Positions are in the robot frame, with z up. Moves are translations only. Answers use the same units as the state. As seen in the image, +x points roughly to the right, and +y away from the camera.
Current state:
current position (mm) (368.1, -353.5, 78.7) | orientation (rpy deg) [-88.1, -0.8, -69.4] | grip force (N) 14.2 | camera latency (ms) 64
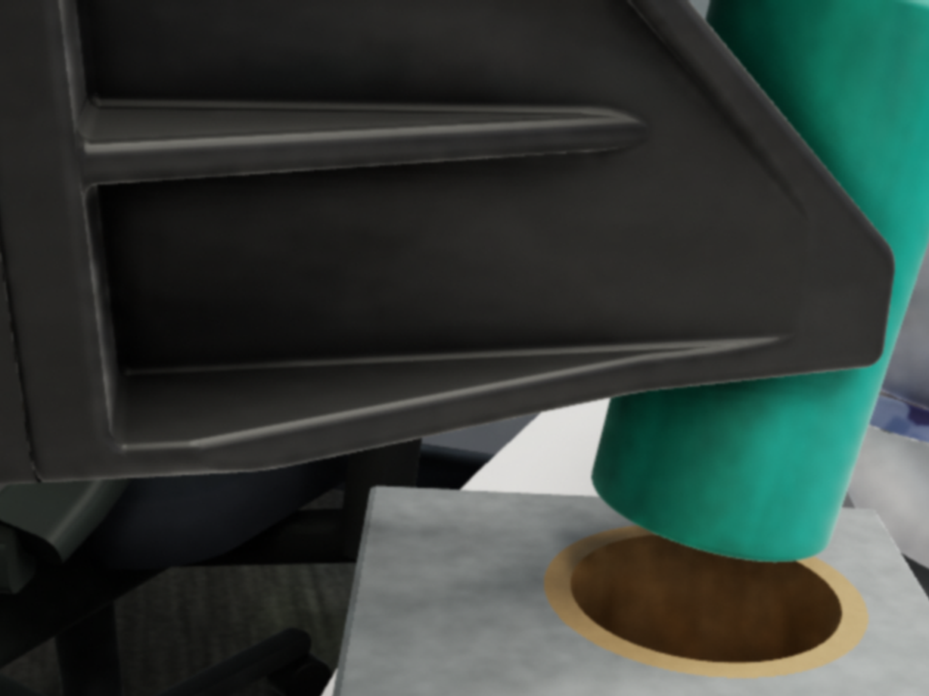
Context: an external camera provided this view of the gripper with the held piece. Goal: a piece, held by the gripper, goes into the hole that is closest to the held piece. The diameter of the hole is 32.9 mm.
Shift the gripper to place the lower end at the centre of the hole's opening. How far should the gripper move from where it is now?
(0.7, -3.5, -9.3)
